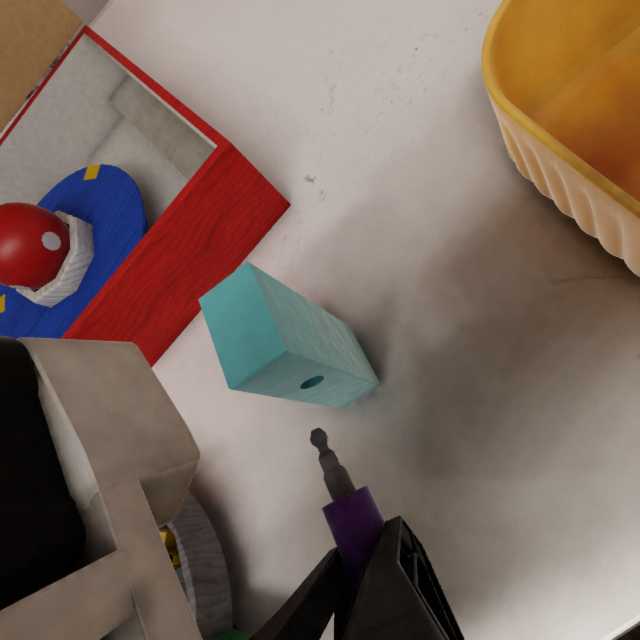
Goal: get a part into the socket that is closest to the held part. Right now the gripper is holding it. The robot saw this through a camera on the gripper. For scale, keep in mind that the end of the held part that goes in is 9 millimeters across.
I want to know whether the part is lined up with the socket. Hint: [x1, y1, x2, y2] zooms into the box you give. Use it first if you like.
[180, 360, 360, 540]
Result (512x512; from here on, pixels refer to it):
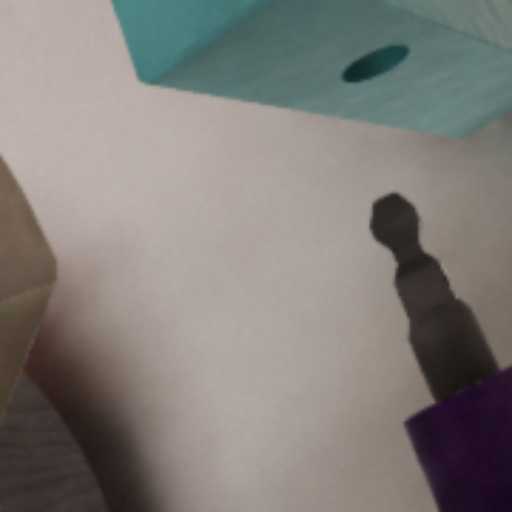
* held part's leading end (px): (385, 197)
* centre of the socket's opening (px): (375, 63)
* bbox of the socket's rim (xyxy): [341, 44, 409, 82]
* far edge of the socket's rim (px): (379, 74)
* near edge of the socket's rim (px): (371, 52)
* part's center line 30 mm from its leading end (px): (486, 428)
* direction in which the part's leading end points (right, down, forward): [-0.41, -0.82, 0.39]
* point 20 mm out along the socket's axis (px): (432, 190)
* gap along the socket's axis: 20 mm
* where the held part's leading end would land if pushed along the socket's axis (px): (327, 63)
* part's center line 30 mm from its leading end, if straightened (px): (484, 429)
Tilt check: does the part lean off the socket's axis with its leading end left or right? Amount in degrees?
0°
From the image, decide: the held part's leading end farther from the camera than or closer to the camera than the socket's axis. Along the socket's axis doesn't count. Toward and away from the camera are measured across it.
closer
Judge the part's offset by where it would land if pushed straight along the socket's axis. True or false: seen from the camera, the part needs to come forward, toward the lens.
False
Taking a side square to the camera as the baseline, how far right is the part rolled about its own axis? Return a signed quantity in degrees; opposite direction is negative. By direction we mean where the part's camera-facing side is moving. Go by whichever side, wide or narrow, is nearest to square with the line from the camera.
-3
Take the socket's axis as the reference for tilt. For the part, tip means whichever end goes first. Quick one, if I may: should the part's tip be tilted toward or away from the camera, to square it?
Away
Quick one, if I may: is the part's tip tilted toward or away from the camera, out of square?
Toward
